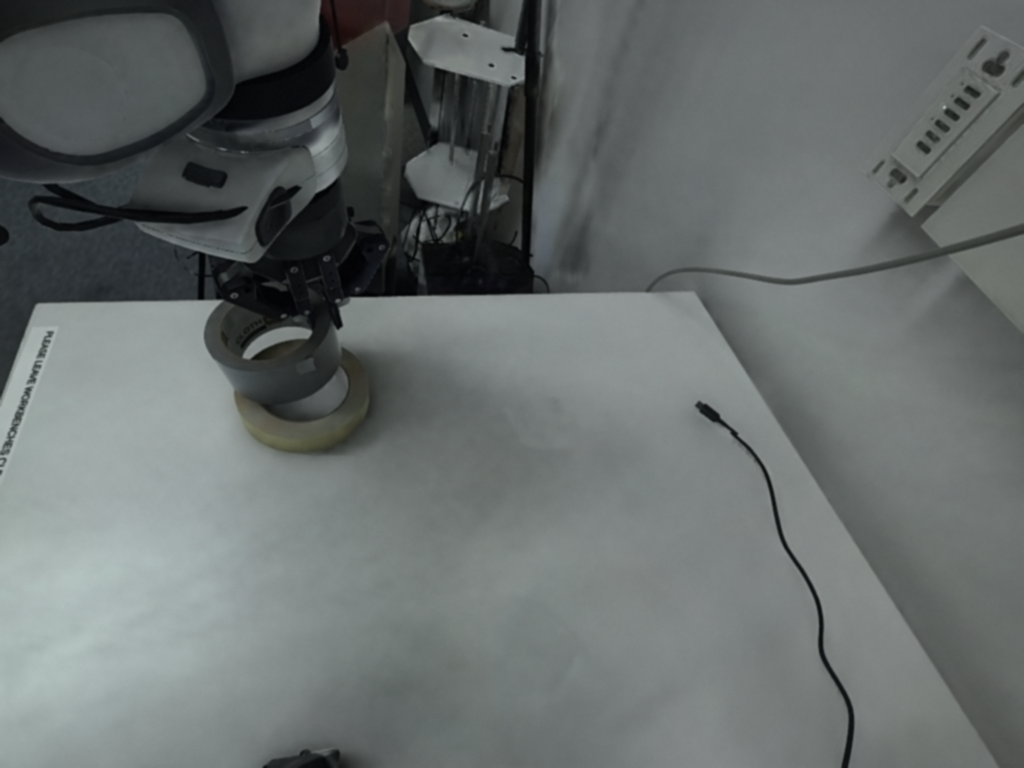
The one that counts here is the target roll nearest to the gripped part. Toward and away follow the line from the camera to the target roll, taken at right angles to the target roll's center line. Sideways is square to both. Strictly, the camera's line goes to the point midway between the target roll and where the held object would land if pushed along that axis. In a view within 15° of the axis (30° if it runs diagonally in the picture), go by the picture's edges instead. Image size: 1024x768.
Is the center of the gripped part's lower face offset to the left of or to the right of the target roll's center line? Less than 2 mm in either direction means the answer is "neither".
left
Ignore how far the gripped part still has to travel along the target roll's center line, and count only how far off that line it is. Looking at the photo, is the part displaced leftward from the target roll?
Yes
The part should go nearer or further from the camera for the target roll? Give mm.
Nearer, 28.8 mm.
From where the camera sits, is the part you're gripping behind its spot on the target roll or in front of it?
Behind
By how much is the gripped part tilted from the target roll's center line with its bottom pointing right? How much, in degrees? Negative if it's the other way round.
9
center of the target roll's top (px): (303, 385)
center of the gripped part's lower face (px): (285, 358)
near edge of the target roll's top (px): (314, 438)
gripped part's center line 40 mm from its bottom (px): (272, 330)
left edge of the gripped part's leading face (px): (226, 371)
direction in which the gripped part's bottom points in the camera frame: [-0.08, 0.56, 0.83]
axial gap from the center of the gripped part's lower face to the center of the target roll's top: 7.9 mm
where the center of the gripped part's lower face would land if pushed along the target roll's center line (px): (286, 363)
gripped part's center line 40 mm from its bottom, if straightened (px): (279, 329)
